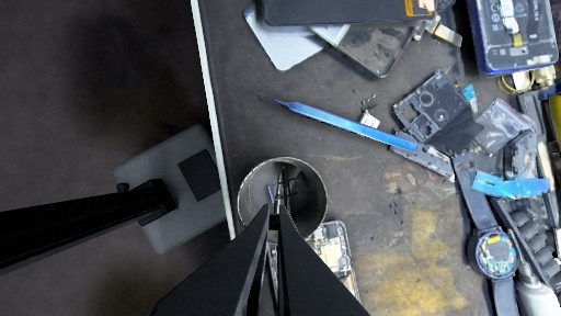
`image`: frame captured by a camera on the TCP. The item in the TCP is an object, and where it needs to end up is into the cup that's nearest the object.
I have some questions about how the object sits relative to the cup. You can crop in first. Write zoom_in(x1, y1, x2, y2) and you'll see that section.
zoom_in(150, 86, 380, 316)
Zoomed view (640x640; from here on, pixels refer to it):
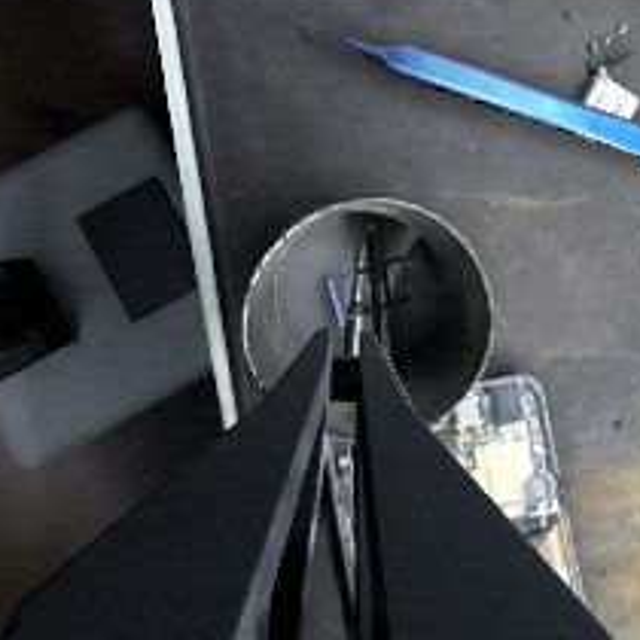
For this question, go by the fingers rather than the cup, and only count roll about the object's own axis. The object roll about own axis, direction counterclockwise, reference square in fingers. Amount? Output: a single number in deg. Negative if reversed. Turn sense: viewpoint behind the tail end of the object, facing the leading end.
-1
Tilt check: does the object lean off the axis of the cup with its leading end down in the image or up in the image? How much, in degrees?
Unclear from this view: somewhere between 3 degrees up and 30 degrees down. A closer look or another angle would help.
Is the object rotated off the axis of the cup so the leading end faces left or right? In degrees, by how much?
Can't tell exactly from this view: probably between 26 degrees left and 7 degrees right. A closer look or another angle would help.
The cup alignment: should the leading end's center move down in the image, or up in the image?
up
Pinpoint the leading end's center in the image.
(344, 375)
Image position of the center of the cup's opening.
(369, 321)
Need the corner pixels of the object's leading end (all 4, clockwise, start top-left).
(329, 354), (362, 355), (359, 396), (326, 394)
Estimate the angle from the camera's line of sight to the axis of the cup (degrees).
11 degrees
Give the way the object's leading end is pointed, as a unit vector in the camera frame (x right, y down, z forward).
[-0.05, 0.12, 0.99]
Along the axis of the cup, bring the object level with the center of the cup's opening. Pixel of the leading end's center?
(344, 373)
